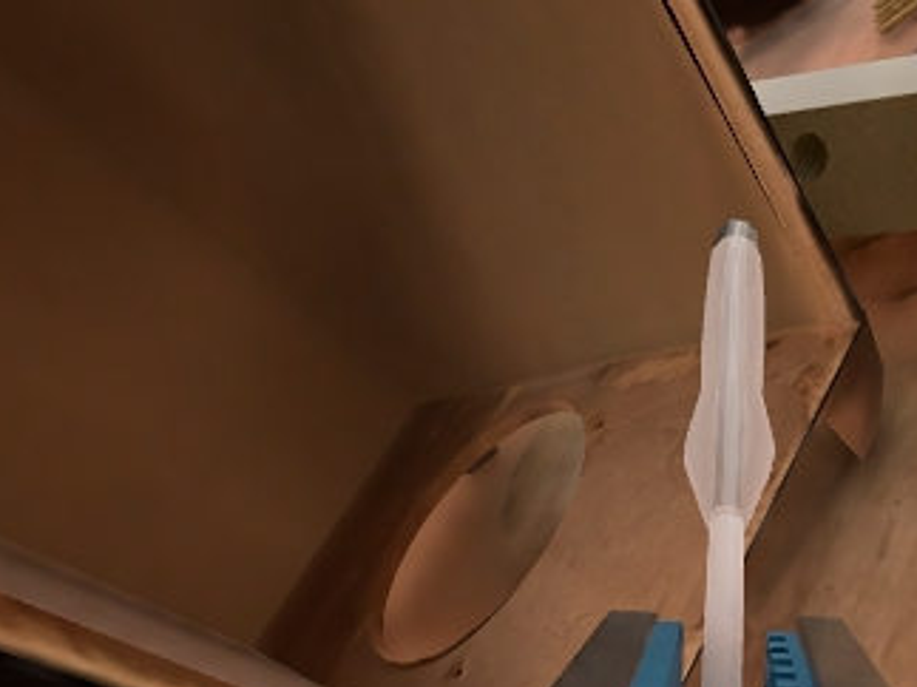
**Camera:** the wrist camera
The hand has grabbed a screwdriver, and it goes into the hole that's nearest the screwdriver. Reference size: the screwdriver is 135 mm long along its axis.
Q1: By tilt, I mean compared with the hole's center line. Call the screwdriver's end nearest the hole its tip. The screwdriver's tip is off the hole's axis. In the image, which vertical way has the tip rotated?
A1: Up
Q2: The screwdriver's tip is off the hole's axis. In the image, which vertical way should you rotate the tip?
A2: Down
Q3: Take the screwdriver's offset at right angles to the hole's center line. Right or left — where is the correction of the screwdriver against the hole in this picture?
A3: Left
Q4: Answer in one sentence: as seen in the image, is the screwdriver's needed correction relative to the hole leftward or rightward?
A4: Its needed correction is leftward.
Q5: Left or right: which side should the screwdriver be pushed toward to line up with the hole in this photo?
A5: left
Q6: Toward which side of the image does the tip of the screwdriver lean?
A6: Left
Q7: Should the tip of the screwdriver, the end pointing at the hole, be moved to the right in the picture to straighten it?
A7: Yes
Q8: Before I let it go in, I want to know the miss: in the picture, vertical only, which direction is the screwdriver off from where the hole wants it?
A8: Up
